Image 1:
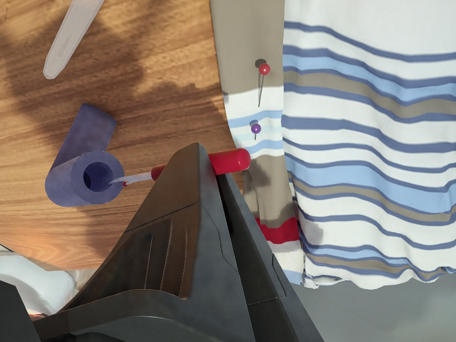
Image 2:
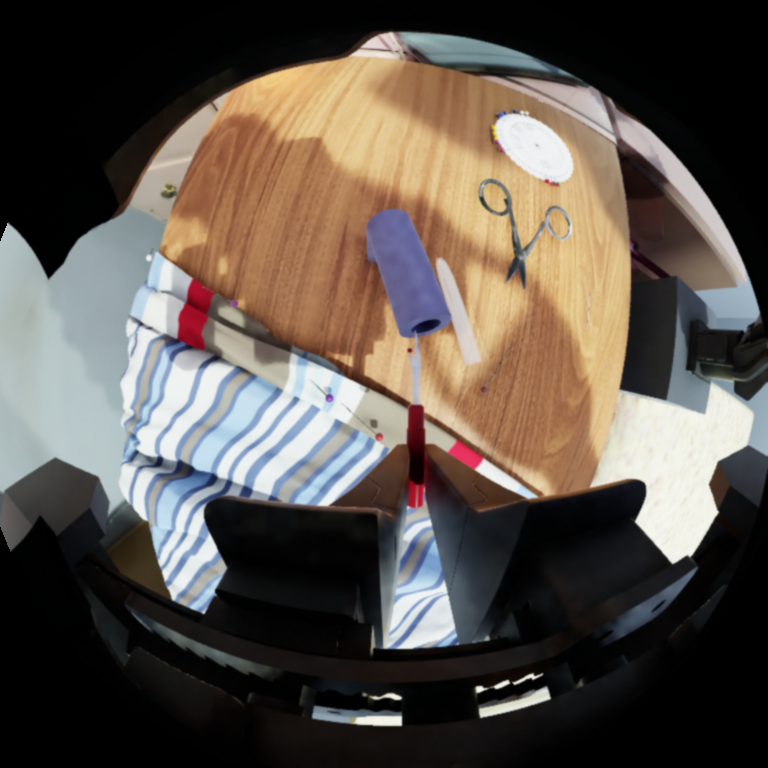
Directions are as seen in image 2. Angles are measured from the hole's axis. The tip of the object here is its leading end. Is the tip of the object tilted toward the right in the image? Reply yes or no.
yes
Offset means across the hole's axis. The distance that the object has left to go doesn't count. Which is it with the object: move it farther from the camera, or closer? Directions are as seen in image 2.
Move it farther from the camera, 1 mm.
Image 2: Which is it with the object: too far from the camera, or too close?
Too close to the camera, 1 mm.
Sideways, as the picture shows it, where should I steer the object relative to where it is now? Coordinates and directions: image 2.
Further right
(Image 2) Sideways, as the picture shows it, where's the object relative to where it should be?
Too far left
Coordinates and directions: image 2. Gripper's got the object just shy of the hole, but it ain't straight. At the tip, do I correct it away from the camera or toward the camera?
Away
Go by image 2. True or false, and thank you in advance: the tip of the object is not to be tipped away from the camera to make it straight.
False
